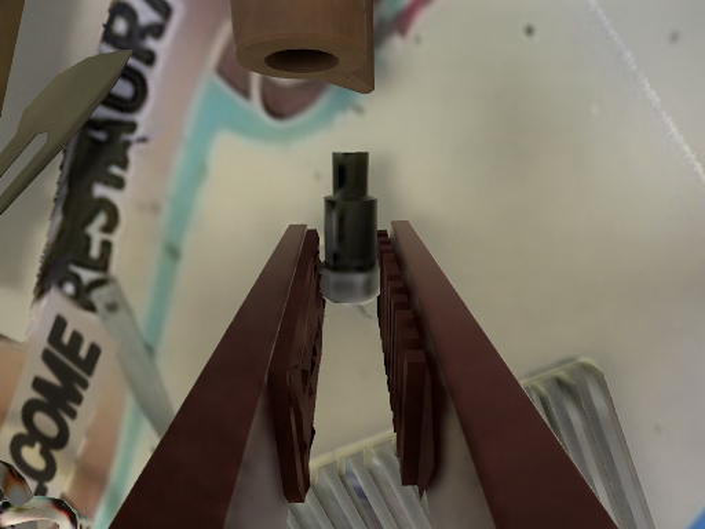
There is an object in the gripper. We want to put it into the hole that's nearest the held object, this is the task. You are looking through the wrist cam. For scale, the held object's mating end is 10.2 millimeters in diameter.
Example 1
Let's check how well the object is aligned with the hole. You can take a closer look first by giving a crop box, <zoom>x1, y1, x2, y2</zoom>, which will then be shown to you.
<zoom>100, 0, 520, 420</zoom>
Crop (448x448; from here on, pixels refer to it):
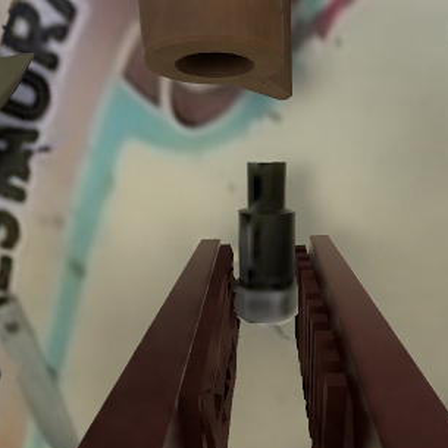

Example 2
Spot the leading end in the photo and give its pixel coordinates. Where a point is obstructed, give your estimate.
(266, 161)

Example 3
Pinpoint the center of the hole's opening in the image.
(215, 66)

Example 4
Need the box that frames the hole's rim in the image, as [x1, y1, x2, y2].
[174, 52, 254, 77]

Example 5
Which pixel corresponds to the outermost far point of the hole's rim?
(217, 77)

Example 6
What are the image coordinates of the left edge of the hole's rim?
(174, 66)

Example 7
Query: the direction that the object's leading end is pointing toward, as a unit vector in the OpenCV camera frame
[0.00, -0.95, -0.32]

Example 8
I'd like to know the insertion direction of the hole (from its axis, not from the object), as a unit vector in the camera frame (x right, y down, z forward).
[-0.03, -0.97, -0.22]

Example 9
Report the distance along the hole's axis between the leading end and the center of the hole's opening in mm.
14.4 mm

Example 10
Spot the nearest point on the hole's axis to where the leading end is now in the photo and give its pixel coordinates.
(220, 162)

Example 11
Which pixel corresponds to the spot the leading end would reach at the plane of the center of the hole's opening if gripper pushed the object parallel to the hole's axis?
(263, 68)

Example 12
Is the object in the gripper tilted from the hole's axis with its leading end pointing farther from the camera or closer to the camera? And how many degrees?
closer, 5.7°

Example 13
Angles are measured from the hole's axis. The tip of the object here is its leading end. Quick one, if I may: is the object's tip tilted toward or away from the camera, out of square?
Toward

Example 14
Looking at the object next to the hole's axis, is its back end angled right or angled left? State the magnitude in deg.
left, 1.2°
